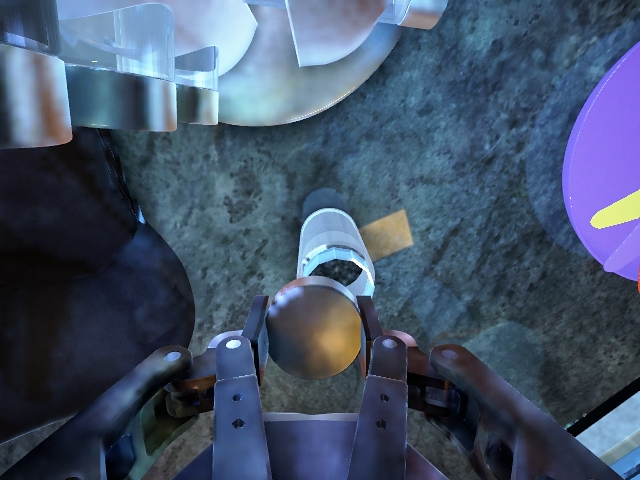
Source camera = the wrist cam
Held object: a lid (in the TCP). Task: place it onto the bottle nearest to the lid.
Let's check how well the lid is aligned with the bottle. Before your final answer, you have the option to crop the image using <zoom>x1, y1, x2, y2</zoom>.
<zoom>190, 200, 390, 400</zoom>
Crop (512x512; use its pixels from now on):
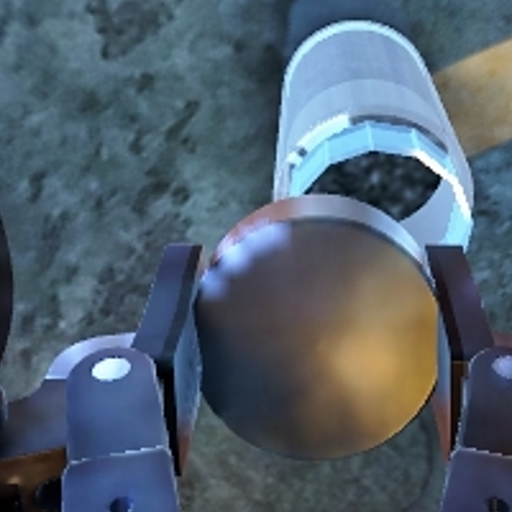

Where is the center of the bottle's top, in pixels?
[378, 231]

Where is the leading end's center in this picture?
[318, 307]

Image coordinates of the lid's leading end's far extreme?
[328, 418]

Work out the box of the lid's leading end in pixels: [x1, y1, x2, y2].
[200, 193, 435, 418]

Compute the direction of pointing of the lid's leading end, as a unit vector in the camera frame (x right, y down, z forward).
[-0.01, -0.15, 0.99]

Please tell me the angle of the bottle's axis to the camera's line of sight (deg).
28°

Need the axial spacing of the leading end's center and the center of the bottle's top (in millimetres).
15.8 mm

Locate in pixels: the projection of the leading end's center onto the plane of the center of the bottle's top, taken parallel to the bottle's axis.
[317, 264]

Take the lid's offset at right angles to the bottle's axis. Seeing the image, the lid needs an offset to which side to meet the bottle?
The right

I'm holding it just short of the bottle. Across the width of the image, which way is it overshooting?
To the left.

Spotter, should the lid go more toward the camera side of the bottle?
Yes

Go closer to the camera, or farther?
Closer.

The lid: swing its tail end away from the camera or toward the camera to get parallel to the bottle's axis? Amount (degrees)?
Away, 11°

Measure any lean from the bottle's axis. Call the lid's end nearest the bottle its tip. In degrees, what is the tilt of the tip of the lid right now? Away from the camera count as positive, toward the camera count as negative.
+11°
